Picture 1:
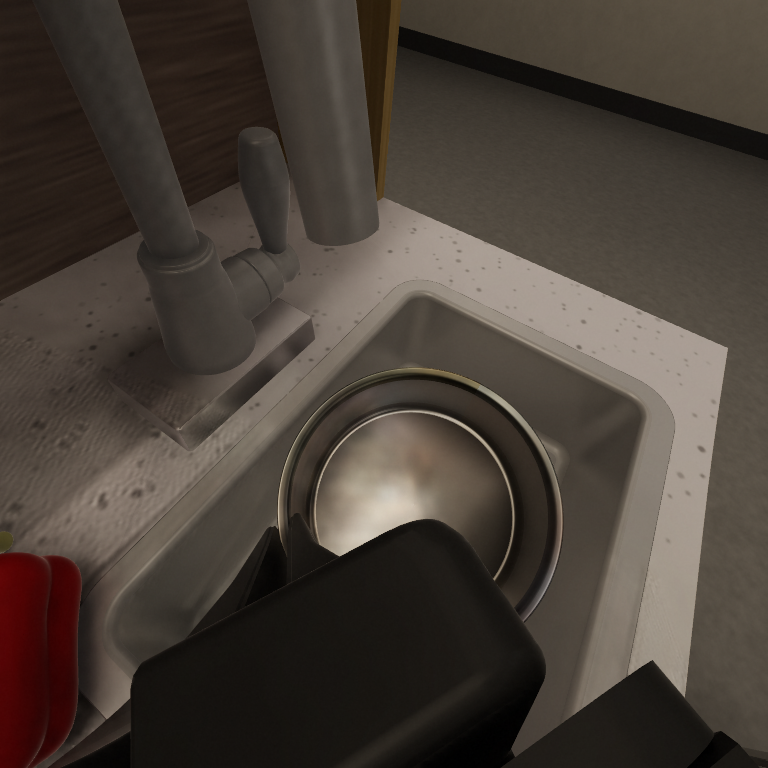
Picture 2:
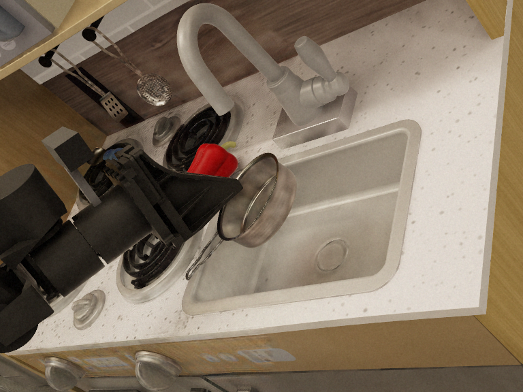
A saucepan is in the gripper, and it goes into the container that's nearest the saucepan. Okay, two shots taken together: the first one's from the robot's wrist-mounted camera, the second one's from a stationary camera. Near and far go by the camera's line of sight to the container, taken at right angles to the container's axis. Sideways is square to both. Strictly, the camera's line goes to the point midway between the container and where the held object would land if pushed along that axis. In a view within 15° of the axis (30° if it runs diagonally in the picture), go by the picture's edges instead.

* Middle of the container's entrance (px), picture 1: [436, 488]
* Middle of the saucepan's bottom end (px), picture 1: [413, 504]
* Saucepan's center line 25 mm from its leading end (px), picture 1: [418, 495]
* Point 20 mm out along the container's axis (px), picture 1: [446, 471]
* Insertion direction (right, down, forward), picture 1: [-0.09, 0.58, 0.81]
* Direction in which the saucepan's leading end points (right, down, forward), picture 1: [0.00, 0.41, 0.91]
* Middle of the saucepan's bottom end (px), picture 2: [269, 209]
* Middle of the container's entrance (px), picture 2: [293, 219]
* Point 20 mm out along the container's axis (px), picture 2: [281, 208]
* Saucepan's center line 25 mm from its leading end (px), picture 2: [249, 198]
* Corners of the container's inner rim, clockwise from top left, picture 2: [230, 180], [409, 125], [384, 274], [188, 303]
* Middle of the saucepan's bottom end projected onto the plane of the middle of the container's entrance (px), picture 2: [280, 218]
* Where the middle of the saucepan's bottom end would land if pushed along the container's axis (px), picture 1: [407, 516]
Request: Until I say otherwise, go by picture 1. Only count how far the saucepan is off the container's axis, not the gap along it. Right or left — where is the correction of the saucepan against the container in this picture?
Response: Right
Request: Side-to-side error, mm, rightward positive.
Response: -6 mm
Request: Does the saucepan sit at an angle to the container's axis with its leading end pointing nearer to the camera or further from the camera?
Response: Further
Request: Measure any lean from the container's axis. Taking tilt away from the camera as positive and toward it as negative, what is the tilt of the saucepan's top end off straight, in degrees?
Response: -13°
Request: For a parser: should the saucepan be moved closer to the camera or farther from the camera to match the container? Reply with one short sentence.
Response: It should be moved farther from the camera.
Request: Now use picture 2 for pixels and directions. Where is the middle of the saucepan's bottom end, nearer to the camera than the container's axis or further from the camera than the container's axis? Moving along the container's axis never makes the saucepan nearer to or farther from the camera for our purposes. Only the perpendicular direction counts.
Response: Further
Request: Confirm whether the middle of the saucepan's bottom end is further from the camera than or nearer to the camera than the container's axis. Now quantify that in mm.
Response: Further, 17 mm
